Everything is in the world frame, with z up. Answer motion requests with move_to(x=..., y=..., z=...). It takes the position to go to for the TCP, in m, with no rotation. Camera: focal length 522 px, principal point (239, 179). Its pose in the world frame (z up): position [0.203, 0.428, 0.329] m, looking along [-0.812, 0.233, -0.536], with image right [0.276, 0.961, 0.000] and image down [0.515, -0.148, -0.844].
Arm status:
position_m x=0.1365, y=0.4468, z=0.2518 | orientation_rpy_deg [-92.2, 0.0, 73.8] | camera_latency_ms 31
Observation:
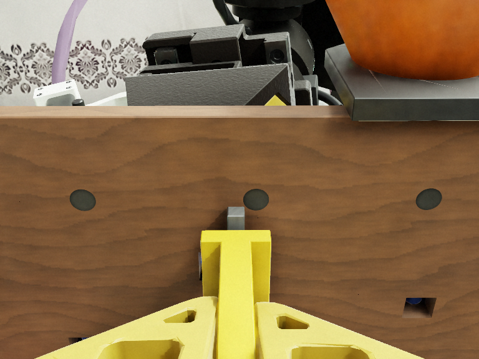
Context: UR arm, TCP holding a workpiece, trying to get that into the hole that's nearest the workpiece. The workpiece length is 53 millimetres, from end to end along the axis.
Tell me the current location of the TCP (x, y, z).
x=0.1365, y=0.4468, z=0.2518
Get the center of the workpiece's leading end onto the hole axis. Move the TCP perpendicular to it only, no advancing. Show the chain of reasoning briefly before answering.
Now at x=0.1365, y=0.4468, z=0.2518
Move by x=0.0001, y=-0.0004, z=-0.0106
x: 0.1365 + 0.0001 = 0.1366
y: 0.4468 - 0.0004 = 0.4464
z: 0.2518 - 0.0106 = 0.2412
Final answer: move_to(x=0.1366, y=0.4464, z=0.2412)
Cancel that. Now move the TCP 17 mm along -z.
move_to(x=0.1365, y=0.4468, z=0.2348)
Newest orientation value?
[-92.2, 0.0, 73.8]
